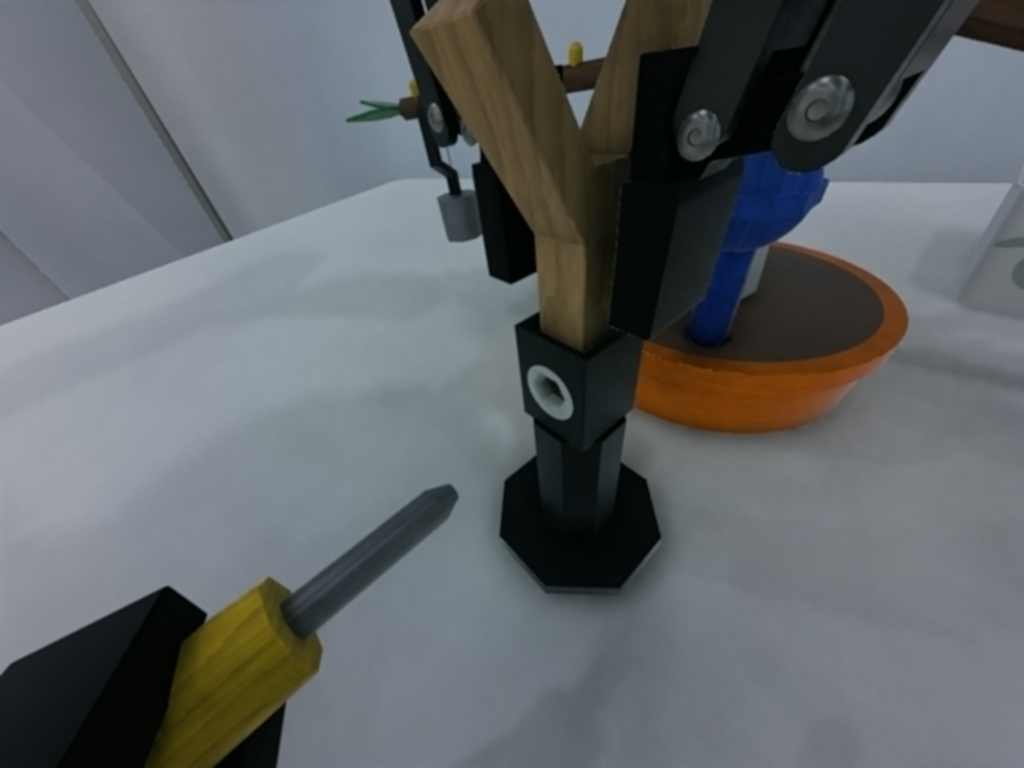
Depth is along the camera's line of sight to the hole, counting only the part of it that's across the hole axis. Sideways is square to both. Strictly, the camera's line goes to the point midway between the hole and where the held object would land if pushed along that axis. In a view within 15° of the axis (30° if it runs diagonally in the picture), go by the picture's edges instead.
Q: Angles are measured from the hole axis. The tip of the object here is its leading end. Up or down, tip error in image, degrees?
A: Up 2°
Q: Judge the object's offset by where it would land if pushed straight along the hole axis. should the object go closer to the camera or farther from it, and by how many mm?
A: farther from the camera, 4.6 mm
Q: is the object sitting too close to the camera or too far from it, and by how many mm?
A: too close to the camera, 4.6 mm
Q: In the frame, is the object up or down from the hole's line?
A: It's down from the line in the frame.
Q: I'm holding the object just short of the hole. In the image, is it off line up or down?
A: down
